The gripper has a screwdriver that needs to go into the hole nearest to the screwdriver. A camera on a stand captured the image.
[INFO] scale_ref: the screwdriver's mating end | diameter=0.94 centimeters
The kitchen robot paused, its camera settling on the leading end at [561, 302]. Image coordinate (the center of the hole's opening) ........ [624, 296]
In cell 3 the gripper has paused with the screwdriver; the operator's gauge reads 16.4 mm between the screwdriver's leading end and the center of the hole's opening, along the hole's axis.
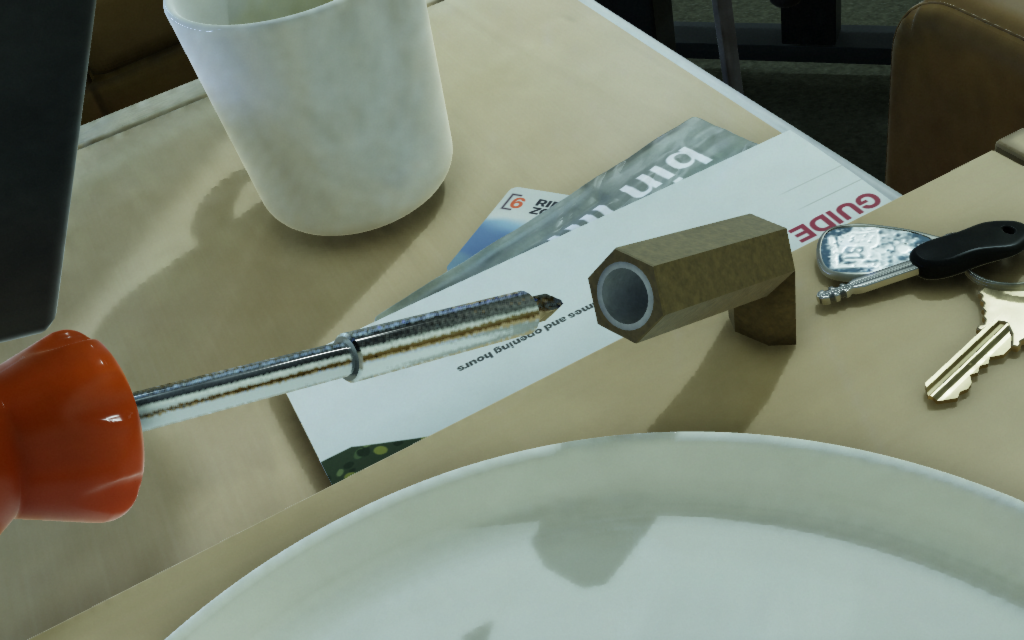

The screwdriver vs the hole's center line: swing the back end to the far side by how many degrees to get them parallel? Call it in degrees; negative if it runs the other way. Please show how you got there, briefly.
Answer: If it were straight, the screwdriver would be seen about 42° from end-on
It's seen about 45° from end-on
Its back end leans 45 - 42 = 3° to the far side, so its leading end points to the near side
Final answer: -3

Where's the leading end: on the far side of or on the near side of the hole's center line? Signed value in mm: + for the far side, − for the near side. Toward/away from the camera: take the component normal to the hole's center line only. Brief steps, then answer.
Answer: Leading end at [561, 302], hole at [624, 296]
Gap along the axis ≈ 16.4 mm
Pushed straight in, it lands at [607, 289]
Its miss has a component of 14.9 px to the far side
Scale that way ≈ 3.44 px/mm
Offset = 14.9 / 3.44 = 4.3 mm
Final answer: 4.3

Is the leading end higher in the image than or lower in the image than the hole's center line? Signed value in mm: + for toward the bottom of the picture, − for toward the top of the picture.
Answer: -2.6

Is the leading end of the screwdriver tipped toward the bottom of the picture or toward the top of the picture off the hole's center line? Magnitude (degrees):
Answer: 1 degree down
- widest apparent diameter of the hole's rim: 57 px
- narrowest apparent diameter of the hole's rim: 44 px
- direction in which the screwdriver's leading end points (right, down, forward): [0.72, -0.19, 0.67]
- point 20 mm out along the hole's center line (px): [568, 313]
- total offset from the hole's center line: 5.1 mm
